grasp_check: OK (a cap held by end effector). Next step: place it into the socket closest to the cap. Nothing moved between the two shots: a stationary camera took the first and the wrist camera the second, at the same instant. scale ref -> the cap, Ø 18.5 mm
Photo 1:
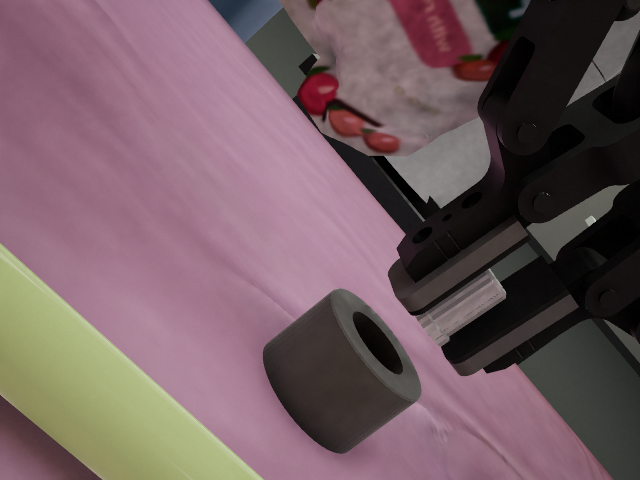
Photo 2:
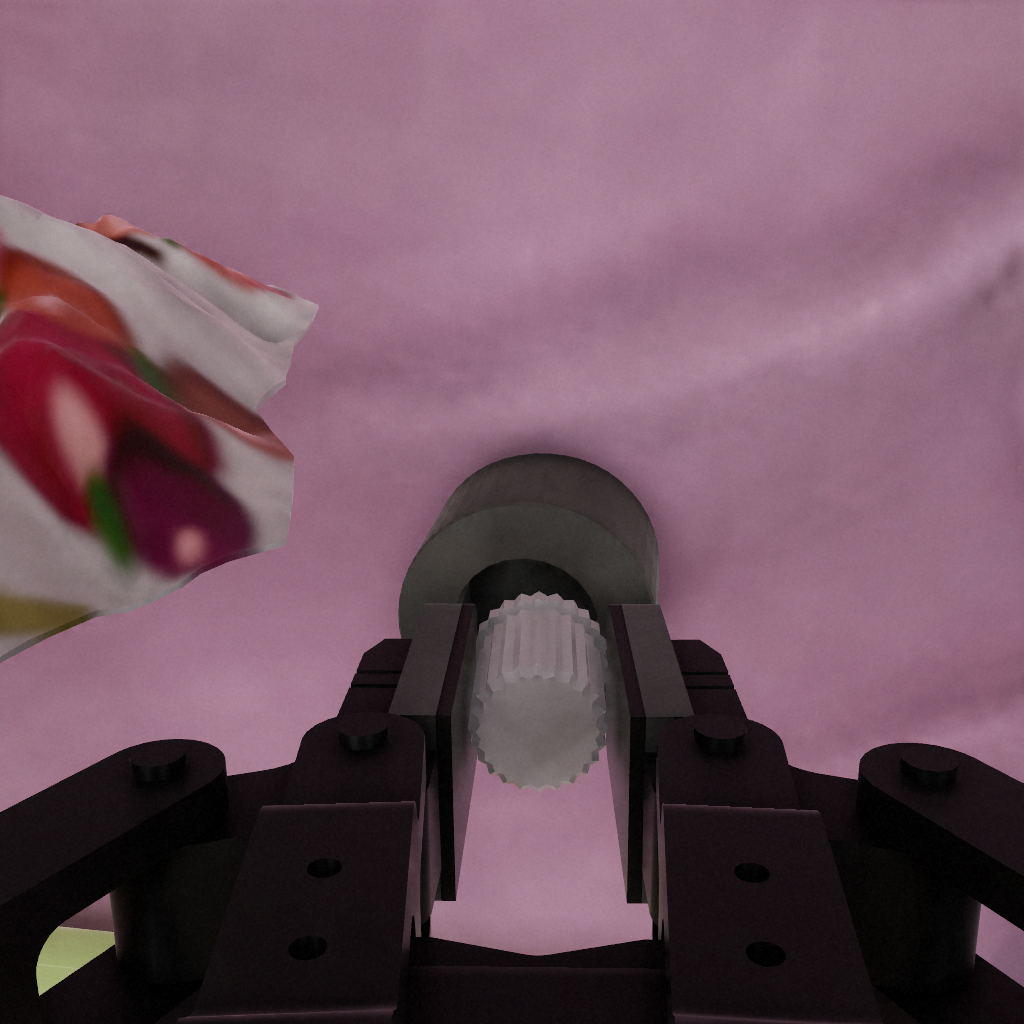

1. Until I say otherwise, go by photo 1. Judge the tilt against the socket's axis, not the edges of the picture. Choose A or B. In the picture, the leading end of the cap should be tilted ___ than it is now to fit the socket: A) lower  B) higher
A

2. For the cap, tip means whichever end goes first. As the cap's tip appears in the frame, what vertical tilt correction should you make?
Tip tilted down

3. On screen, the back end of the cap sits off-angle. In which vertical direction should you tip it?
Up

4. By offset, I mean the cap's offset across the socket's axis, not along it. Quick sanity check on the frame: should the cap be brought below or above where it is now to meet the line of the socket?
Above

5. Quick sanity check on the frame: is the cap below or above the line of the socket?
Below

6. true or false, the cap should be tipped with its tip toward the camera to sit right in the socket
false

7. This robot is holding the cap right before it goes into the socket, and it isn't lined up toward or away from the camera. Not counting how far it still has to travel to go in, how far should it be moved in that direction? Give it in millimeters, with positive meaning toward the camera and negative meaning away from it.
+3.4 mm
